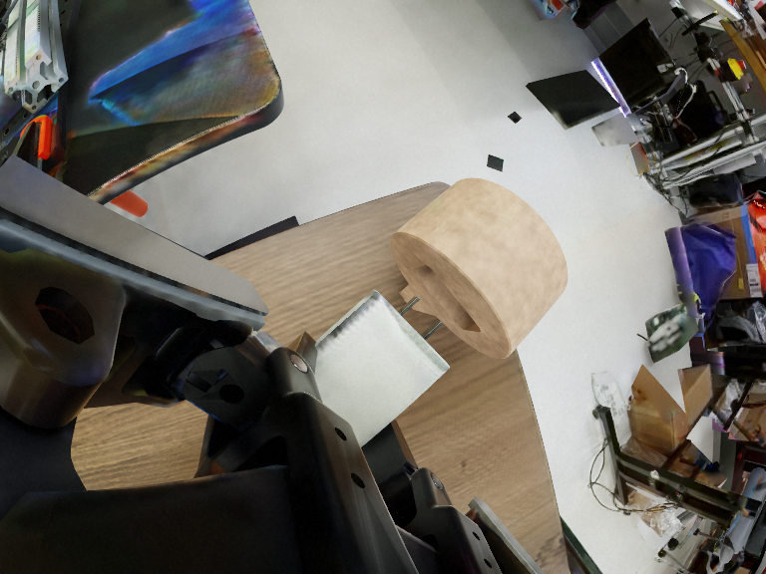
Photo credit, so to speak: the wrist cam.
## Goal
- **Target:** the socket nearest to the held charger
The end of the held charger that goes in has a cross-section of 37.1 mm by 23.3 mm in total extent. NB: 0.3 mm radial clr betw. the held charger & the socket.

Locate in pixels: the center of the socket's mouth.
(446, 299)
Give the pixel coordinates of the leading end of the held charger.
(429, 309)
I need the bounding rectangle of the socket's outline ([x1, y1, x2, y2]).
[411, 263, 483, 332]
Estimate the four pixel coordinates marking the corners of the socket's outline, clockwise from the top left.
(411, 270), (427, 263), (483, 332), (461, 329)
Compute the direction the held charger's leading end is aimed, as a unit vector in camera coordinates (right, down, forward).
[0.74, -0.67, 0.07]
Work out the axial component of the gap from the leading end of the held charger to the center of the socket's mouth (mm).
14 mm
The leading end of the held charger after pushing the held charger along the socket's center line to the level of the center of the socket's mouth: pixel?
(456, 283)
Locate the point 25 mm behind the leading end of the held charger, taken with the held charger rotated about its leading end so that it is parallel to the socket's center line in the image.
(377, 356)
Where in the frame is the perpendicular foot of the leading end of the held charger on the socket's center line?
(422, 321)
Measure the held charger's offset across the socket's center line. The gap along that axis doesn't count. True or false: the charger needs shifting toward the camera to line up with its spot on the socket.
False
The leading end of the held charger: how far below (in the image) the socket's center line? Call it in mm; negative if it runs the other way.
-2
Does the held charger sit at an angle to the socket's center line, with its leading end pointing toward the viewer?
Yes
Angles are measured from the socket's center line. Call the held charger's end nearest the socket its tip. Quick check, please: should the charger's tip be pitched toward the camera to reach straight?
No
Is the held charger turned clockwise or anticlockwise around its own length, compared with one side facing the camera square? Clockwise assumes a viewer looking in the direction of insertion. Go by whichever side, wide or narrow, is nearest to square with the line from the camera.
Clockwise
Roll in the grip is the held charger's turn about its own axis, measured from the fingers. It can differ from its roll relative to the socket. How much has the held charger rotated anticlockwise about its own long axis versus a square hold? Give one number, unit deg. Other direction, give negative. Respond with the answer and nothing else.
7
